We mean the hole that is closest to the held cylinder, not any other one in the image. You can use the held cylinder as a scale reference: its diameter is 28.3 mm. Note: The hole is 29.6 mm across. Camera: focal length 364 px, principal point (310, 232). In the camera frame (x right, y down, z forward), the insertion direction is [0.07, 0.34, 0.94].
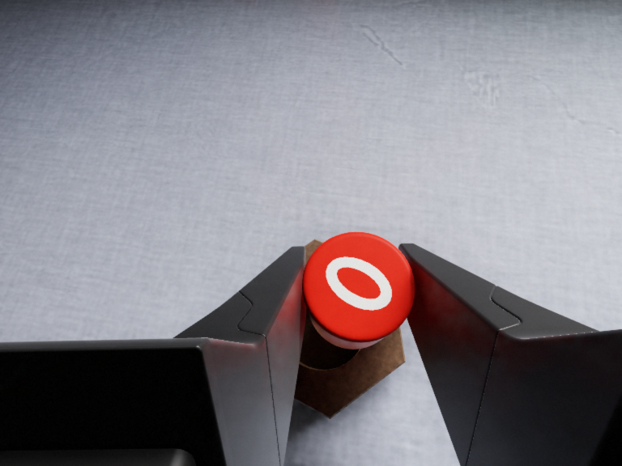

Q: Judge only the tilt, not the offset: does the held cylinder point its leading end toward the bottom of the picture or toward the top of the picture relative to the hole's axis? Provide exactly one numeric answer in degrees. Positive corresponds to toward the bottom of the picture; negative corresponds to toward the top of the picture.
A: +1
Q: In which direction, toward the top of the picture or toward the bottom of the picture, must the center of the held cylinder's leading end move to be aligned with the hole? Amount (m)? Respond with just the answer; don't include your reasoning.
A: 0.005 m down
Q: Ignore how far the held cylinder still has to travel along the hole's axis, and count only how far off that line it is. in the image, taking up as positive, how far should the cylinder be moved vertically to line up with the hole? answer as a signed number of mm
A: -5 mm
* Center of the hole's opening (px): (321, 321)
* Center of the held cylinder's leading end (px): (351, 303)
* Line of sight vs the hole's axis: 7 degrees
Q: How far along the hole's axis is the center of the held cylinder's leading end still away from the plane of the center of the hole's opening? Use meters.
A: Unclear when looking along the axis: roughly 0.000 to 0.012 m. A side view would settle it.
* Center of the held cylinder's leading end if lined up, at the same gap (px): (321, 321)
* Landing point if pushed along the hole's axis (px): (351, 304)
